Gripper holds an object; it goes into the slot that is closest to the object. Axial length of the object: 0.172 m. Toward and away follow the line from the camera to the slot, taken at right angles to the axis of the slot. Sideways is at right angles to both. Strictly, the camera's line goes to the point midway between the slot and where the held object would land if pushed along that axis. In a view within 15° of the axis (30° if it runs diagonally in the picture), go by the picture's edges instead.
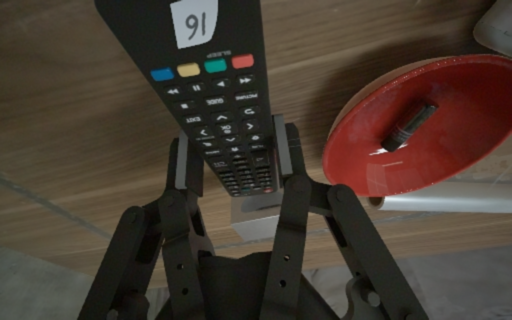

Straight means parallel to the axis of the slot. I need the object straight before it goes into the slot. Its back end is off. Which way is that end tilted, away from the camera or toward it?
Toward the camera.
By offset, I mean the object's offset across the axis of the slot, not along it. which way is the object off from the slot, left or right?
left
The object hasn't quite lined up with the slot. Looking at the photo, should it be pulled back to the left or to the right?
It should be pulled back to the right.
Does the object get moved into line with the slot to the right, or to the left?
right
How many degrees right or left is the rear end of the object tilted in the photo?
4° right.
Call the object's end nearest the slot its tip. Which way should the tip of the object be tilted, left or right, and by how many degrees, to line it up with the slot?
Right, 4 degrees
